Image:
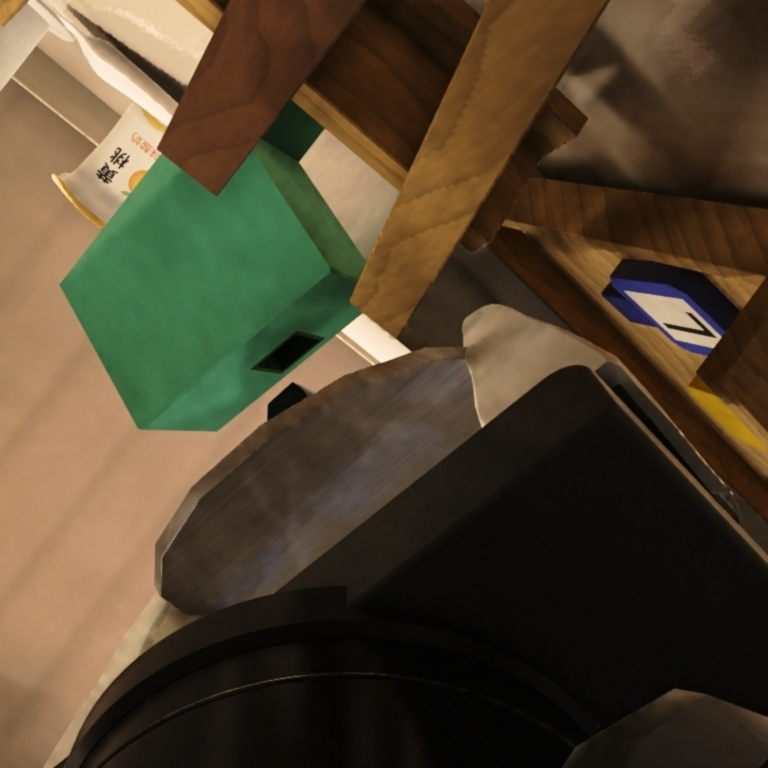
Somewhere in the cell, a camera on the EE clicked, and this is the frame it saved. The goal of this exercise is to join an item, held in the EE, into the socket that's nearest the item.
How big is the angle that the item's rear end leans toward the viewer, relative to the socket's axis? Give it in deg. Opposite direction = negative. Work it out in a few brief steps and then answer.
If it were straight, the item would be seen about 71° from end-on
It's seen about 61° from end-on
Its rear end leans 71 - 61 = 10° toward the viewer, so its leading end points away from the viewer
Final answer: 10
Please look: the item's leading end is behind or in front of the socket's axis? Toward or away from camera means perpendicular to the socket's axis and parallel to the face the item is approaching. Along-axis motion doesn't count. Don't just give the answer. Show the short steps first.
Leading end at (288, 396), socket at (288, 353)
Gap along the axis ≈ 6.6 mm
Pushed straight in, it lands at (272, 370)
Its miss has a component of 6.1 px away from the viewer
Scale that way ≈ 1.76 px/mm
Offset = 6.1 / 1.76 = 3.5 mm
Final answer: Behind
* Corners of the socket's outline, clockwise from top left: (255, 366), (295, 334), (320, 340), (282, 371)
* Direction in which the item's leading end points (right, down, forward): [-0.51, -0.73, 0.45]
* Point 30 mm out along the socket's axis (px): (366, 478)
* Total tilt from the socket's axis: 11°
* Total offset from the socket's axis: 5.7 mm
